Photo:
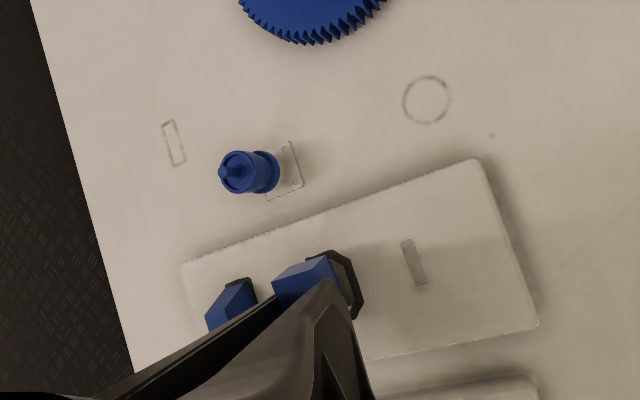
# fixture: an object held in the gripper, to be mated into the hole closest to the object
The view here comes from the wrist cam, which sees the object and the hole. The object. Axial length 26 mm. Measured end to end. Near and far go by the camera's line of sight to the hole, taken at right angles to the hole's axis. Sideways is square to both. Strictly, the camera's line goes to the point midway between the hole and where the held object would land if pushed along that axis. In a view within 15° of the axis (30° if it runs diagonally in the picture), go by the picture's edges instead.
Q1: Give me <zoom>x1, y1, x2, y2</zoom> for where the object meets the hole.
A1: <zoom>280, 210, 420, 350</zoom>
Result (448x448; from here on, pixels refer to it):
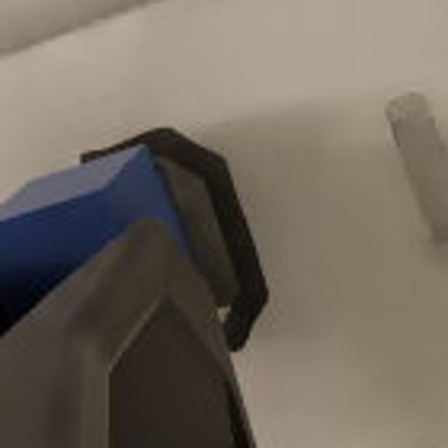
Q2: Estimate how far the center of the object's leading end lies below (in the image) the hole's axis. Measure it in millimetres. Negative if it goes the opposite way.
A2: -2
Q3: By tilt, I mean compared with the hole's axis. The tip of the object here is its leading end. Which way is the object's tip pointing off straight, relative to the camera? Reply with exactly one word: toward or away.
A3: away
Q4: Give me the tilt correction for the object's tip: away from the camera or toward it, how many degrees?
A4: Toward the camera, 7°
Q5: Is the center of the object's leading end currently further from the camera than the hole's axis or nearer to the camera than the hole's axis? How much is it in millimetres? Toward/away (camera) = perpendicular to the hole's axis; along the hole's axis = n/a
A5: 0 mm
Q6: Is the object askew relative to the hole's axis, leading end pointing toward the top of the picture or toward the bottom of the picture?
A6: up
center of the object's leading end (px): (149, 236)
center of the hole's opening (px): (178, 245)
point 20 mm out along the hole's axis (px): (93, 298)
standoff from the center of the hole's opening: 4 mm
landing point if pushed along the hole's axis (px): (165, 227)
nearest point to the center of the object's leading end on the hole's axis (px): (162, 255)
